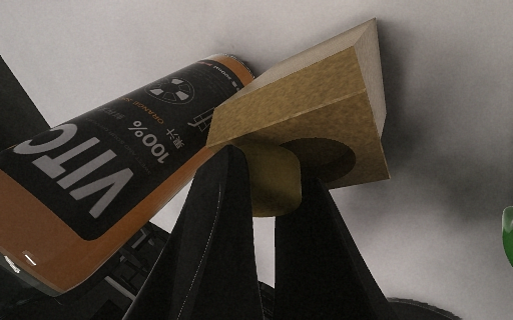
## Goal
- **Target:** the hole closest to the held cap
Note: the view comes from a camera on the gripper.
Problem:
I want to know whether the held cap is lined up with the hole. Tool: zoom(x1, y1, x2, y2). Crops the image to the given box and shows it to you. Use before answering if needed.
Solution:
zoom(100, 0, 420, 320)
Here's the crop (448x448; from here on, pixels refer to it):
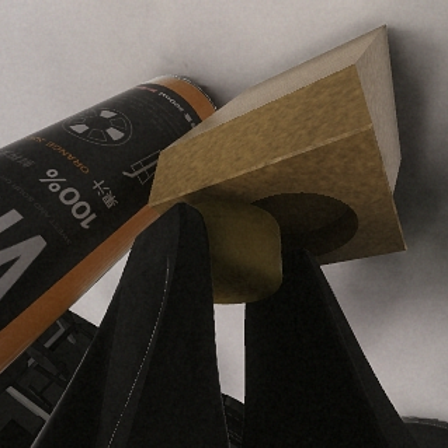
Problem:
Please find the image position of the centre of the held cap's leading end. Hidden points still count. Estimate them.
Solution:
(224, 232)
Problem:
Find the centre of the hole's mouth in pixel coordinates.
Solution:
(291, 231)
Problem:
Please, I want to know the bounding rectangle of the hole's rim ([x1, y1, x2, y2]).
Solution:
[230, 192, 358, 259]
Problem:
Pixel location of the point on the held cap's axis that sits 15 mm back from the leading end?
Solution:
(223, 282)
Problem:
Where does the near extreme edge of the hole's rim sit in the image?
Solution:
(298, 192)
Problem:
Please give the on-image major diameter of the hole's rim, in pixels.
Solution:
128 px
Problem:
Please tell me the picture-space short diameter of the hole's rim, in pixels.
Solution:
67 px
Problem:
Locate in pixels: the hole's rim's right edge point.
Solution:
(356, 231)
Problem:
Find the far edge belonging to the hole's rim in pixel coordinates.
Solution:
(287, 259)
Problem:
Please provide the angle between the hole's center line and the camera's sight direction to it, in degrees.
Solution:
58 degrees
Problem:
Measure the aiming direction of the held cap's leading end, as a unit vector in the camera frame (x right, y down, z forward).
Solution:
[0.02, -0.84, 0.54]
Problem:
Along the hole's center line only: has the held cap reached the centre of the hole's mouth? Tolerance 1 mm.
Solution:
yes
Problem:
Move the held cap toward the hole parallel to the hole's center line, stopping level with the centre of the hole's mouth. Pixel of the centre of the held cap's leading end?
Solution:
(224, 230)
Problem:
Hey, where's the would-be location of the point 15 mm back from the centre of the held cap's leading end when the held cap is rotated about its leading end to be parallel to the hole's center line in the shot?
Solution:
(220, 281)
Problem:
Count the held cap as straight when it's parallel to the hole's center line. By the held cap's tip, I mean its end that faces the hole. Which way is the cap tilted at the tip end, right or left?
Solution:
Left
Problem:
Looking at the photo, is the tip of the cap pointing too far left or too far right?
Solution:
It's pointing too far left.
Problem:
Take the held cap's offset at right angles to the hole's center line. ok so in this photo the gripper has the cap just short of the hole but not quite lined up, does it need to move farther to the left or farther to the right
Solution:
farther to the right
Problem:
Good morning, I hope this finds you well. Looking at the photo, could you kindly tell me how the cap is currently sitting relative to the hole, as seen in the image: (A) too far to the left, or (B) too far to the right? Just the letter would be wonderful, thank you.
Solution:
A
